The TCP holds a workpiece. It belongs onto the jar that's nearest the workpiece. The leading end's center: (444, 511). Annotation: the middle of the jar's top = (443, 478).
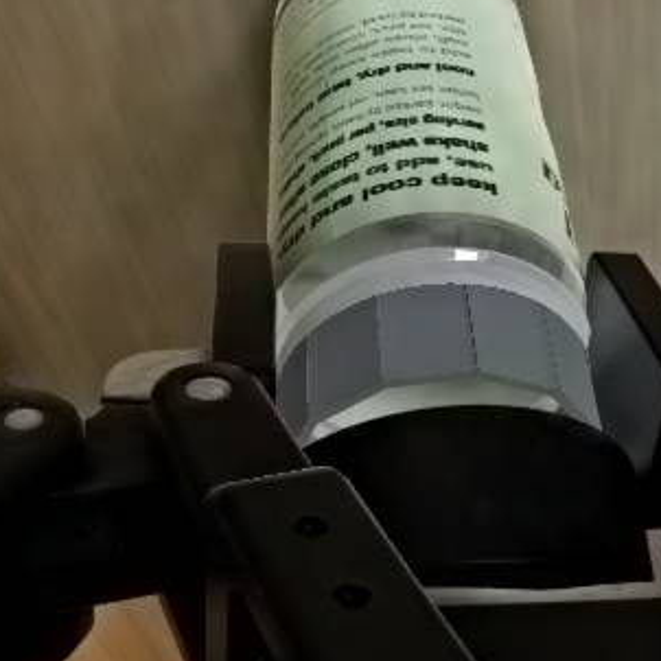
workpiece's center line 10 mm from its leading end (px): (451, 582)
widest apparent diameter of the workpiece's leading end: 387 px
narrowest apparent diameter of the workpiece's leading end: 187 px
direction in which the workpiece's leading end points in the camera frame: [-0.01, -0.76, 0.65]
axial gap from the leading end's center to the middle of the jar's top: 6.4 mm
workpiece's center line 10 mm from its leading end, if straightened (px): (451, 579)
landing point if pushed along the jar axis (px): (440, 470)
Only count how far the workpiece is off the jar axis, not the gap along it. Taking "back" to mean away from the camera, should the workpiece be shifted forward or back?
back
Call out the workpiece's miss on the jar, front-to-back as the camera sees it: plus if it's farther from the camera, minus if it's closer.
-2.0 mm
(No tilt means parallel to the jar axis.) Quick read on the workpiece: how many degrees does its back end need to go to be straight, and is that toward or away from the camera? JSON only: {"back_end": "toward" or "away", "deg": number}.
{"back_end": "toward", "deg": 6}
